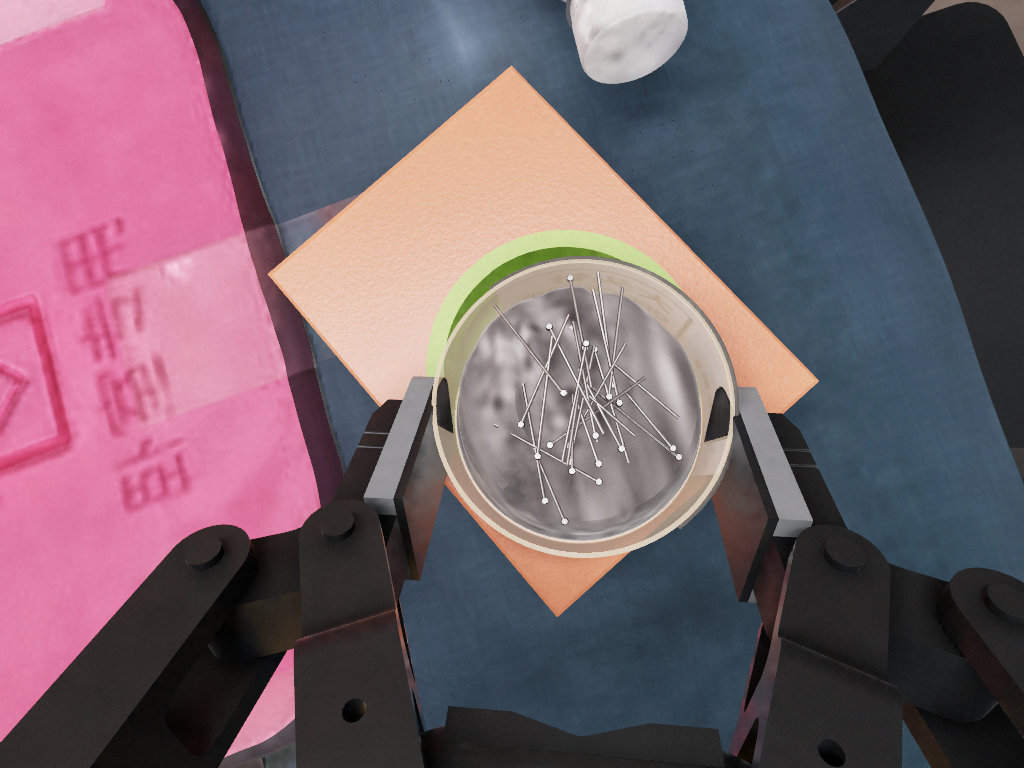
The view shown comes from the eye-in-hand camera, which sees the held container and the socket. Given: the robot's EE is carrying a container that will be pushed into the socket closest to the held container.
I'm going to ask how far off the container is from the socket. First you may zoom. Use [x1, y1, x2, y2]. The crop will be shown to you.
[350, 80, 980, 710]
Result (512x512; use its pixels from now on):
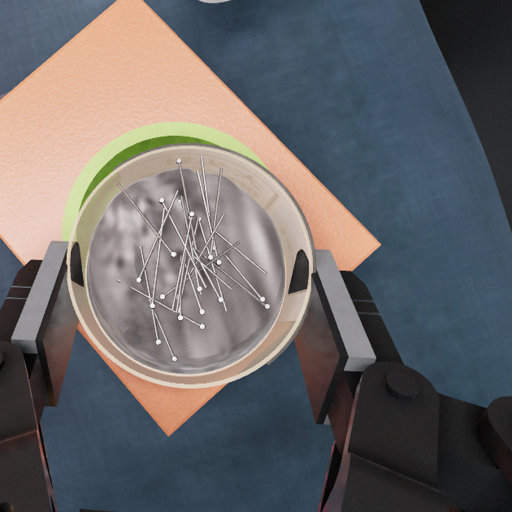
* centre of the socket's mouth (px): (174, 230)
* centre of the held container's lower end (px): (184, 273)
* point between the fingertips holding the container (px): (184, 277)
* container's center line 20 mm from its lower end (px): (186, 263)
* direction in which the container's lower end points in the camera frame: [0.08, 0.17, 0.98]

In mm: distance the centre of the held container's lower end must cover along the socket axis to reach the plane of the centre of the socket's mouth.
Unclear when looking along the axis: about 3 to 18 mm. A side view would settle it.
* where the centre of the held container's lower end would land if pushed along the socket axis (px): (182, 274)

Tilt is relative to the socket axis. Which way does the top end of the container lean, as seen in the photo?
Left

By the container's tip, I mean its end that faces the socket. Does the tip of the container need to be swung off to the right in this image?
No.

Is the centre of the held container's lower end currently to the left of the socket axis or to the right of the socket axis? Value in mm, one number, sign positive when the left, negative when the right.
-2

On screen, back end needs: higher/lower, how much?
Lower, 3.4°

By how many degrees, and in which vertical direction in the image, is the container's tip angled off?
3.4° down

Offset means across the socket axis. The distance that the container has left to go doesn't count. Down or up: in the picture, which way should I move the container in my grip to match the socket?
up

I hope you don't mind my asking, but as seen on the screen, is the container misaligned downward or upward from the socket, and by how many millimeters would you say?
Downward, 14 mm
